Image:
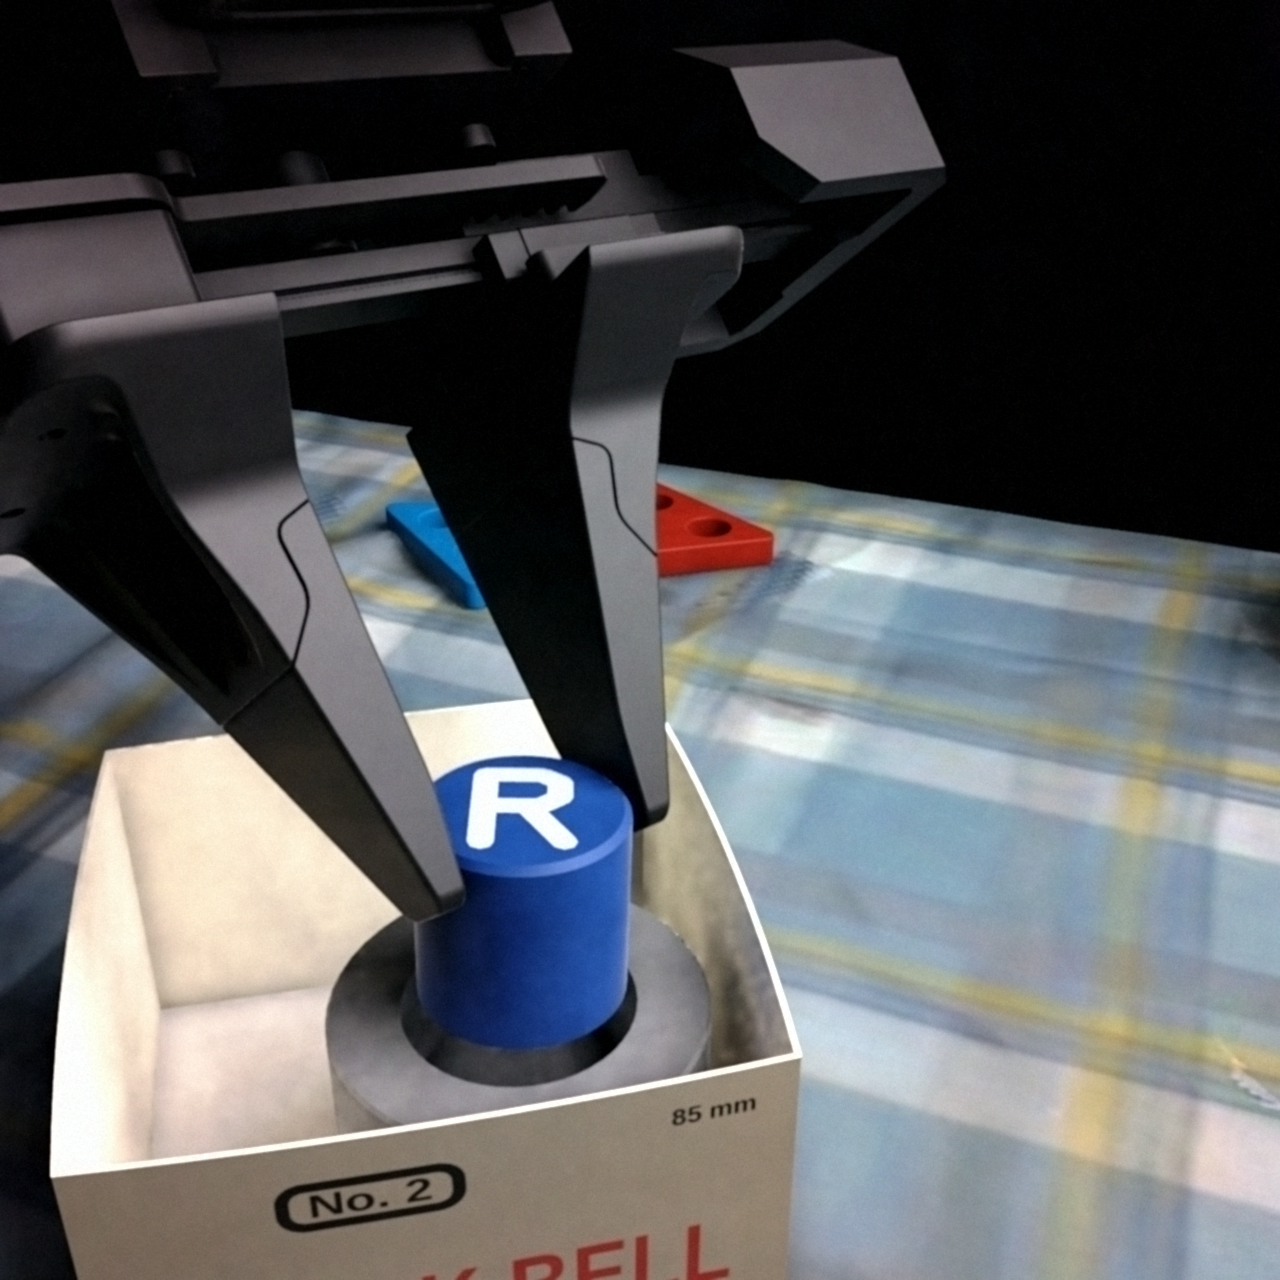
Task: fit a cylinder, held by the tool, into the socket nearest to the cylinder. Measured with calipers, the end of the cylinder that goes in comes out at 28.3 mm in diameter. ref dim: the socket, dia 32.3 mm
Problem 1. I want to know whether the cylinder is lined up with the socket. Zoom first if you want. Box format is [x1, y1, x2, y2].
[230, 720, 740, 1230]
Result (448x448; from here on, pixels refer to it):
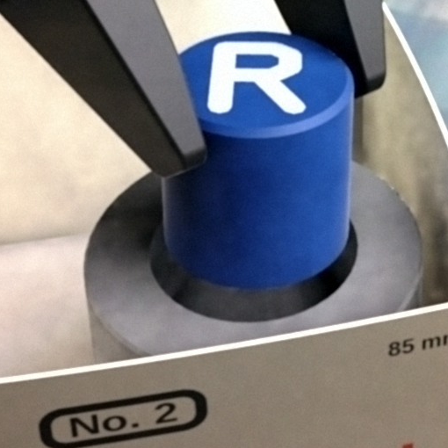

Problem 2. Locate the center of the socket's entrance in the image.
(254, 246)

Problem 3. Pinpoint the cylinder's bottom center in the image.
(256, 233)

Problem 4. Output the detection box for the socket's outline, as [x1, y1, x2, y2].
[149, 179, 357, 322]

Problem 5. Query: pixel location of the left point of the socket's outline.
(149, 253)

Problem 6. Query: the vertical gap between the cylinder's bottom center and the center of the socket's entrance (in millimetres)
2.7

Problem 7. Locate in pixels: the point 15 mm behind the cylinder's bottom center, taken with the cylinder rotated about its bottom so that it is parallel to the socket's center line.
(253, 157)

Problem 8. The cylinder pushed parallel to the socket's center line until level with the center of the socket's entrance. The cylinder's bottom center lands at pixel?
(257, 246)

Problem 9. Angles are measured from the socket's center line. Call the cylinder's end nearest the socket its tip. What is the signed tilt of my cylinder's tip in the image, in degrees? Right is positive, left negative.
-2°

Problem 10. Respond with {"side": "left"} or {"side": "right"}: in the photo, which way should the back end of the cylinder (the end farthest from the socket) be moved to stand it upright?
{"side": "left"}

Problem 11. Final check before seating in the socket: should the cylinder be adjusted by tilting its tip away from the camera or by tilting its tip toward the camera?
It should be adjusted by tilting its tip 3° away from the camera.

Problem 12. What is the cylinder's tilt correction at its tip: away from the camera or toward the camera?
The tip needs 3° away from the camera.
